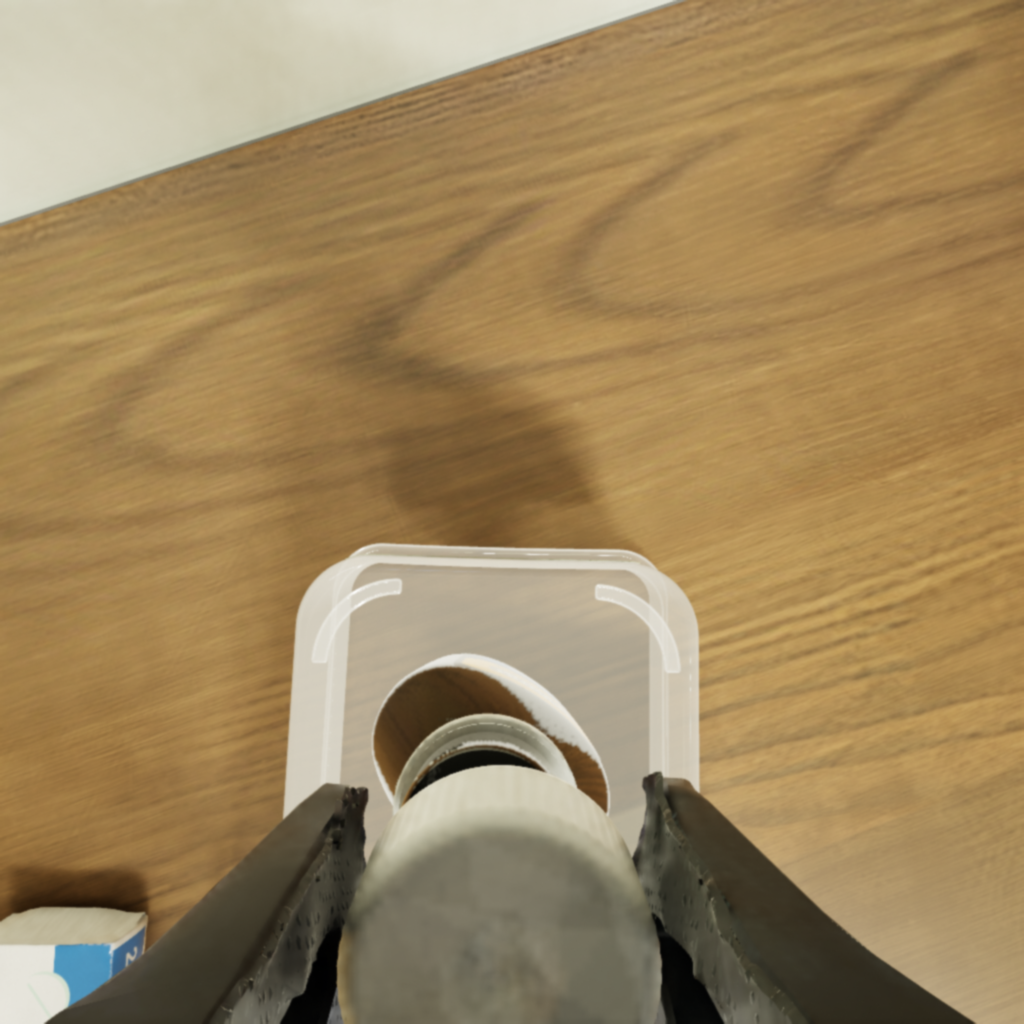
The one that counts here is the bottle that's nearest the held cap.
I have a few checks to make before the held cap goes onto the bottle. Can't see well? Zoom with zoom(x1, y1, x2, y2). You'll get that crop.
zoom(220, 524, 720, 1024)
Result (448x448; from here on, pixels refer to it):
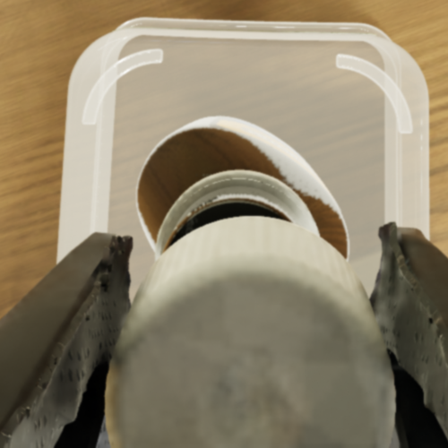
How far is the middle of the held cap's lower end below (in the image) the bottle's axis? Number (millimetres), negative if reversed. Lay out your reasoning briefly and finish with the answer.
Leading end at (251, 342), bottle at (236, 280)
Gap along the axis ≈ 27.3 mm
Pushed straight on, it lands at (253, 280)
Its miss has a component of 0.7 px toward the bottom of the picture
Scale that way ≈ 6.58 px/mm
Offset = 0.7 / 6.58 = 0.1 mm
So: 0.1
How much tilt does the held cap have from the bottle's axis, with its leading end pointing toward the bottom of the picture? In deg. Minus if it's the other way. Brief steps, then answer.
Leading end at (251, 342)
10 mm back along its center line: (250, 382)
If it were straight, that would be at (250, 375)
The difference has a component of 6.9 px toward the bottom of the picture
At about 9.8 px/mm, that's 6.9 / 9.8 = 0.7 mm
Its back end leans asin(0.7 / 10) = 4° that way, so its leading end points toward the top of the picture
So: -4
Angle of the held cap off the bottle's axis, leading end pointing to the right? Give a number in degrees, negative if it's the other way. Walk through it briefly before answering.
Leading end at (251, 342)
10 mm back along its center line: (250, 382)
If it were straight, that would be at (250, 375)
The difference has a component of 0.5 px to the right
At about 9.28 px/mm, that's 0.5 / 9.28 = 0.1 mm
Its back end leans asin(0.1 / 10) = 1° that way, so its leading end points to the left
So: -1
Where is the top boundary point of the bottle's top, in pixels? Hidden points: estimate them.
(236, 198)
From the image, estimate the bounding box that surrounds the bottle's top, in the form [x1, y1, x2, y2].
[157, 199, 315, 363]
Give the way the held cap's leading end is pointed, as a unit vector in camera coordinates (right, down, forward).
[-0.01, 0.05, 1.00]
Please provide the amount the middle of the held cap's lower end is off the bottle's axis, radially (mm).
2.7
